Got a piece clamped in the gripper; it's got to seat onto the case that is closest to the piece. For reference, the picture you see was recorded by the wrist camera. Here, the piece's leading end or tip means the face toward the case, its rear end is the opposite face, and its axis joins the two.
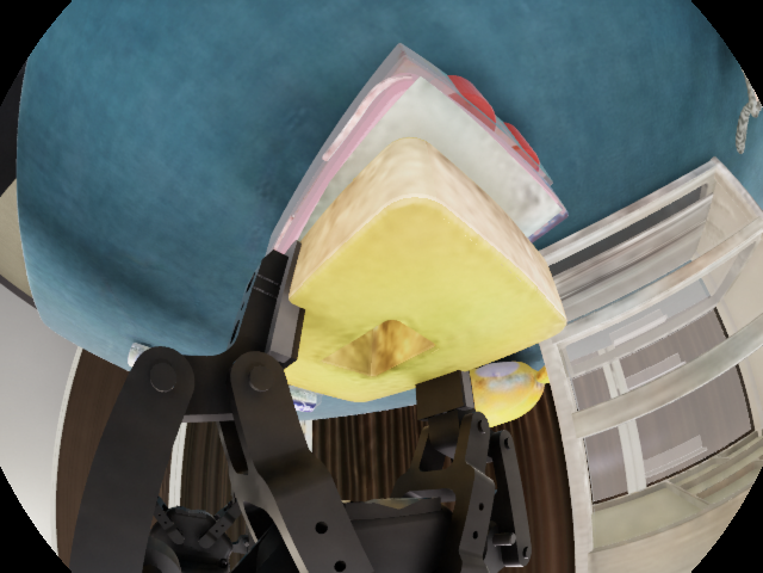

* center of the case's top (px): (392, 266)
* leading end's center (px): (374, 295)
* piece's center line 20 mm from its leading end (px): (371, 344)
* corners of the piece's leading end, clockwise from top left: (406, 119), (552, 265), (362, 361), (242, 315)
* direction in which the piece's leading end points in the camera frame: [0.04, -0.80, 0.60]
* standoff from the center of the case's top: 14.1 mm
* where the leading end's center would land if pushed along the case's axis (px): (373, 265)
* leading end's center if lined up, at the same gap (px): (394, 296)
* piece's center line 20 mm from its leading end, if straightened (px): (376, 345)
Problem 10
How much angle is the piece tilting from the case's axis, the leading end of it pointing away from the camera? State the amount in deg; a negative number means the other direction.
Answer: 1.4
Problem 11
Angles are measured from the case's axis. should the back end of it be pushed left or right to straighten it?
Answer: right
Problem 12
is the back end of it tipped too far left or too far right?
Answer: left
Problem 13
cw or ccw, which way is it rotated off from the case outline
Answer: cw
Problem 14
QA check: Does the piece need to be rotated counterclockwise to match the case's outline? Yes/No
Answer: Yes
